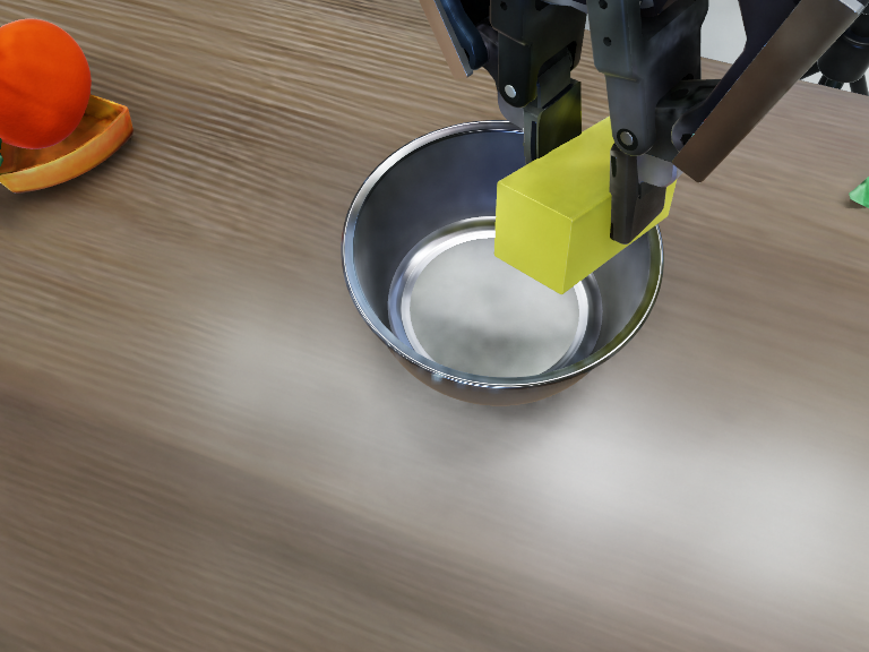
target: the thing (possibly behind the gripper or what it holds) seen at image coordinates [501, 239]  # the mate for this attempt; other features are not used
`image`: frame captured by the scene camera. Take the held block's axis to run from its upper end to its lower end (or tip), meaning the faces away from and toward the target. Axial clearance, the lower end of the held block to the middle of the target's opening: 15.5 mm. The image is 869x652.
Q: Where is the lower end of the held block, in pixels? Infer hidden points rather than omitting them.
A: [583, 236]
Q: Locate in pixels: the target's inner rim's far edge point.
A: [526, 126]
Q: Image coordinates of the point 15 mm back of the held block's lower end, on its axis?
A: [588, 199]
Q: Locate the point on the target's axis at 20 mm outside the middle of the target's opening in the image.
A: [505, 205]
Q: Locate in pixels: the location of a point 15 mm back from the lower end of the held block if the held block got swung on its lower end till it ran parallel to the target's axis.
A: [590, 209]
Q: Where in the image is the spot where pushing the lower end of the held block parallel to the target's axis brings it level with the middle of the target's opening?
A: [576, 262]
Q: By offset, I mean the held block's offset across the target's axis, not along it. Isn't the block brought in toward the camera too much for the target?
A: Yes
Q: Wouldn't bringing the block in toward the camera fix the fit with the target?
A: No
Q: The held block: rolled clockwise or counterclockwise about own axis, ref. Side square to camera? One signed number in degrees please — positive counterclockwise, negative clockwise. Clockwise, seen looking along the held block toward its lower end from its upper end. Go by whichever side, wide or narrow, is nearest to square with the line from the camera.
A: -32
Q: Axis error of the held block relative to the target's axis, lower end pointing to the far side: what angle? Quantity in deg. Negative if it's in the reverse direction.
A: -17
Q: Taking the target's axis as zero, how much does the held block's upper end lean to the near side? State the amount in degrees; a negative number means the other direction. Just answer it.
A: -17
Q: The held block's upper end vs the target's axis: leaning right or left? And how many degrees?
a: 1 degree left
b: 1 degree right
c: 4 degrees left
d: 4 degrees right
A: c
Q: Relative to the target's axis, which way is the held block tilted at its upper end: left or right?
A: left
